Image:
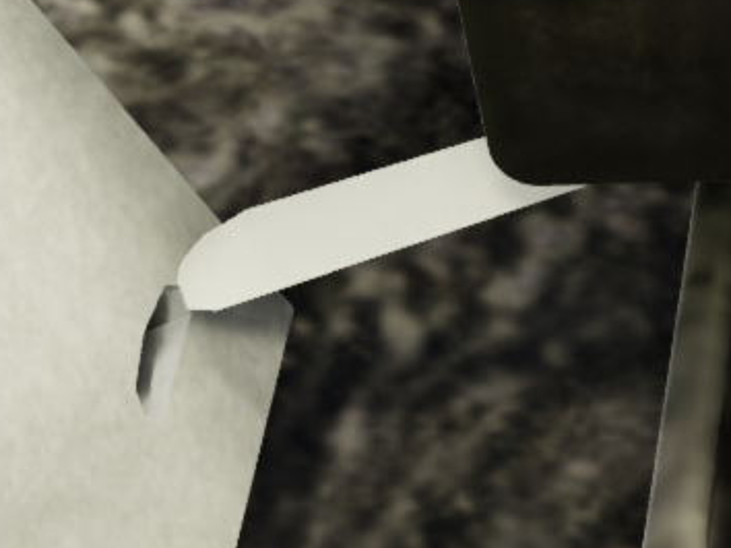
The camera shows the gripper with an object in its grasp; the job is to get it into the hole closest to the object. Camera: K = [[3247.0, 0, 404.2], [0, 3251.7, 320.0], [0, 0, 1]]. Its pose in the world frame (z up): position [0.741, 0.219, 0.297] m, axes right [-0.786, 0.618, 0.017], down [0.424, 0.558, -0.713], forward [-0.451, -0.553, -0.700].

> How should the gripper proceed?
Swing the object's tail end 3 degrees up in the image and 2 degrees towards the camera, pivoting on its leading end. Move the object 5.2 mm down in the image and 7.1 mm towards the camera. Then push it straight in.
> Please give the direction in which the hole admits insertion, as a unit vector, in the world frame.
[0.57, -0.59, -0.57]
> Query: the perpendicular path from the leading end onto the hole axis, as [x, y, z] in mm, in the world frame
[6.3, 6.2, -0.1]
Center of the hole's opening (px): [161, 347]
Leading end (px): [183, 275]
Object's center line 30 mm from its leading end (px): [476, 175]
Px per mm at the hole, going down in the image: 11.5
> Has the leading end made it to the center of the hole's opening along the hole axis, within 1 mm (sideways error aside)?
Yes
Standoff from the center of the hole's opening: 0.4 mm
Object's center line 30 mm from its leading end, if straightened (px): [465, 161]
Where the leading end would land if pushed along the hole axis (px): [179, 276]
